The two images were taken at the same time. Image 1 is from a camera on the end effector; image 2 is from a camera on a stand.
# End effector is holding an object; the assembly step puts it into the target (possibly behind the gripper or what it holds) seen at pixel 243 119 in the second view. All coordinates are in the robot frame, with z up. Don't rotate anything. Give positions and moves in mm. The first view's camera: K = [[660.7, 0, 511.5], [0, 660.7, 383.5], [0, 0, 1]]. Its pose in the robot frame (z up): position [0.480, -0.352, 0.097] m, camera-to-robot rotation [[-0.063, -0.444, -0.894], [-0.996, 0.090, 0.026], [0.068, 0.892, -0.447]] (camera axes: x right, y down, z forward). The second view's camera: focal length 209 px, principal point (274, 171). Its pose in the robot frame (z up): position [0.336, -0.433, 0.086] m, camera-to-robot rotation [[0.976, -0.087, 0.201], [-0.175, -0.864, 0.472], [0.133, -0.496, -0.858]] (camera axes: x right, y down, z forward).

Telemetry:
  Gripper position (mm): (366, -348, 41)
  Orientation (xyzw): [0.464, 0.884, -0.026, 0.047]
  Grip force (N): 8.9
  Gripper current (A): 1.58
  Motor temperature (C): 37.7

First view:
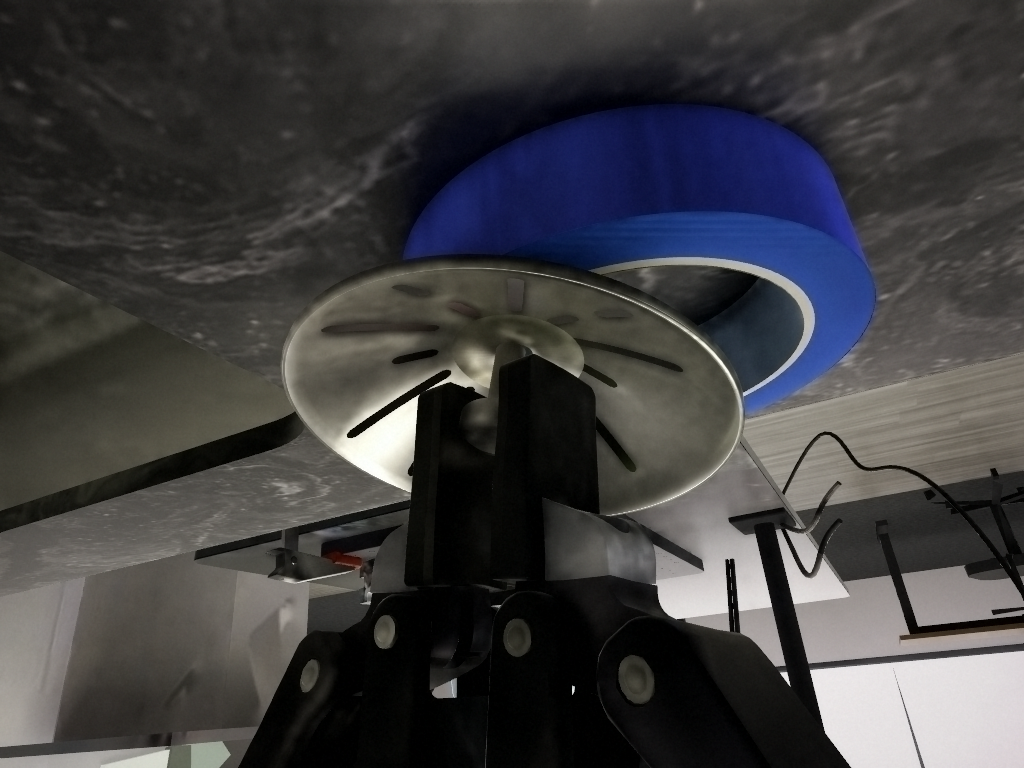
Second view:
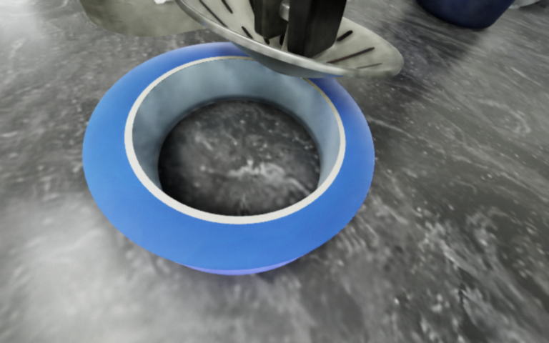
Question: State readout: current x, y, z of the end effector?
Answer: (366, -348, 41)

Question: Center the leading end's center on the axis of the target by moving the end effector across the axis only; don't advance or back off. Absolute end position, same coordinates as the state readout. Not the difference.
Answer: (345, -374, 41)

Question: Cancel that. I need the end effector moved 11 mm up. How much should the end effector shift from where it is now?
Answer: (0, 0, 11)
